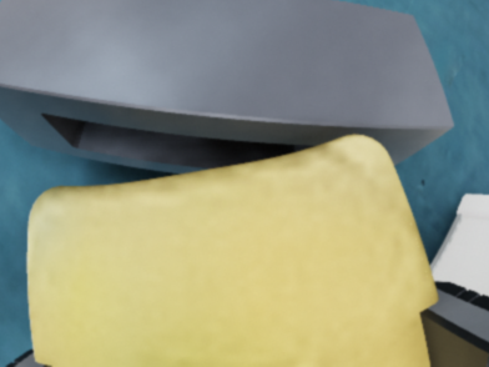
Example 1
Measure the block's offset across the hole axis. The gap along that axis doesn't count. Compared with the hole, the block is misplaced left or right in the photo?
Right
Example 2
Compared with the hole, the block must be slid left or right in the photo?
Left
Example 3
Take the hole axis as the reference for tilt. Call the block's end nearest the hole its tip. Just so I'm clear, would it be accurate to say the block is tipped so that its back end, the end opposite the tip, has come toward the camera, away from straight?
Yes
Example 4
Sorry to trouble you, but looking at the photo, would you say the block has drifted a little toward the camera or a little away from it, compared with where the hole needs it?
toward
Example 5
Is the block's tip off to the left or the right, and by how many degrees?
The left, 14°
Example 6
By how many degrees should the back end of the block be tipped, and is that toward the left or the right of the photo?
14°, toward the left.
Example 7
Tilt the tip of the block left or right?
Right
